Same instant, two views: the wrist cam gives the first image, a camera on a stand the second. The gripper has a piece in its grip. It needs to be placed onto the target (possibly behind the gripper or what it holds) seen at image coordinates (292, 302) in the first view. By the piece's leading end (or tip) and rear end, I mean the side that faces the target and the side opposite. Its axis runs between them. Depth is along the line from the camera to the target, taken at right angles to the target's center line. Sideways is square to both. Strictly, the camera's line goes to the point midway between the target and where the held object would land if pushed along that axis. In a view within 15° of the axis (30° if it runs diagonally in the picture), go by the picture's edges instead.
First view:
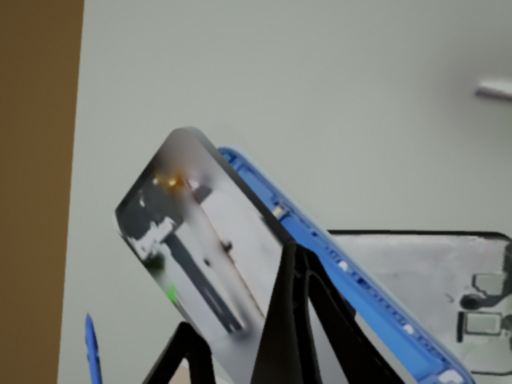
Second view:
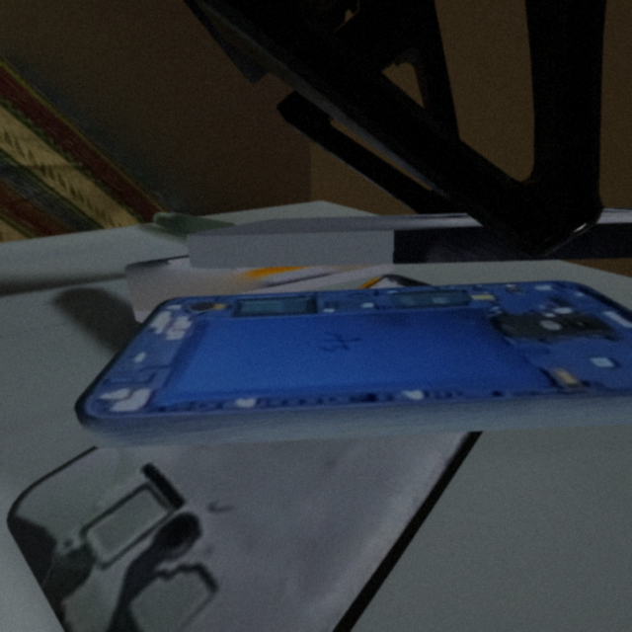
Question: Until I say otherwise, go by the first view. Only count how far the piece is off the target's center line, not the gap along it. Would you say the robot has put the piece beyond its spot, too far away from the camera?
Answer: No
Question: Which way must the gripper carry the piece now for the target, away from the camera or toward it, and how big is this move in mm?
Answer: Away from the camera, 8 mm.
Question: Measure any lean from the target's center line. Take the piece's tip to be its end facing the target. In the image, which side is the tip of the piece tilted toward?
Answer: Right
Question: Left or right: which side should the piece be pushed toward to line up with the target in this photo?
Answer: right
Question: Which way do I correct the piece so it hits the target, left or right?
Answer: right
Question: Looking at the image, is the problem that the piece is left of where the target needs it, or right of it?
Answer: It's left of it.
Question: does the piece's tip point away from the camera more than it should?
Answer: no
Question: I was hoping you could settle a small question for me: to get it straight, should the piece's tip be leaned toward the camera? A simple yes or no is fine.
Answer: No
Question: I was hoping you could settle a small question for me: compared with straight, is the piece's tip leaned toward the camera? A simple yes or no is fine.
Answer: Yes
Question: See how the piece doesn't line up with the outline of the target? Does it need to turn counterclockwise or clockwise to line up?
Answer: counterclockwise
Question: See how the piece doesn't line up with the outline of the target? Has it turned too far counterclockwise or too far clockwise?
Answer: clockwise
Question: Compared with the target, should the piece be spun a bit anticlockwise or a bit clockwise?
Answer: anticlockwise
